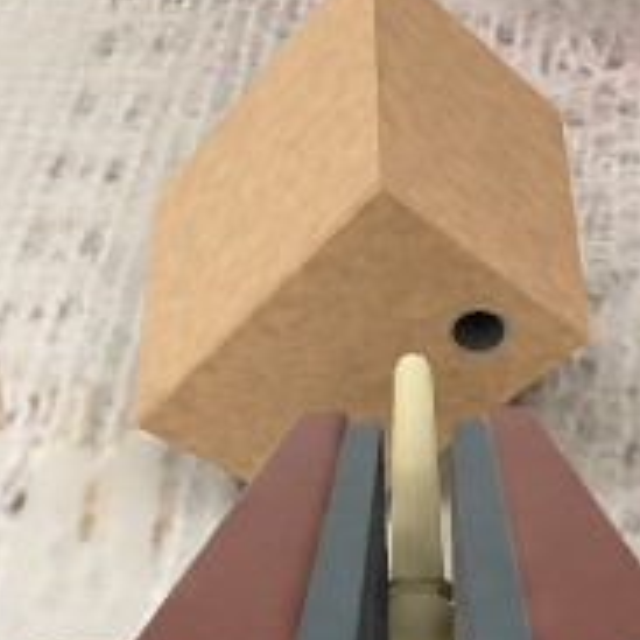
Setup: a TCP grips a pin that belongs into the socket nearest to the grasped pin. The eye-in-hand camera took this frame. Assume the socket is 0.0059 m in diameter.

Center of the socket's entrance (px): (478, 331)
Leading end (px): (412, 361)
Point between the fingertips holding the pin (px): (419, 537)
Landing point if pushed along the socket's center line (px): (407, 244)
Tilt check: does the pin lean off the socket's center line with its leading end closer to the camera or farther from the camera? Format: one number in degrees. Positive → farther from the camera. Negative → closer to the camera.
-13.3
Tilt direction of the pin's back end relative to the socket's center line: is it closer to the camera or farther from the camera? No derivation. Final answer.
Farther
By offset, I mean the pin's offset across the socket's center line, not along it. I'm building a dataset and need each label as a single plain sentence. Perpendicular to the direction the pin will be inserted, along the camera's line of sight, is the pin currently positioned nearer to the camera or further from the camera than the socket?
It is positioned nearer to the camera.
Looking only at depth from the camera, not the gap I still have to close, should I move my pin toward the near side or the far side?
Toward the far side.
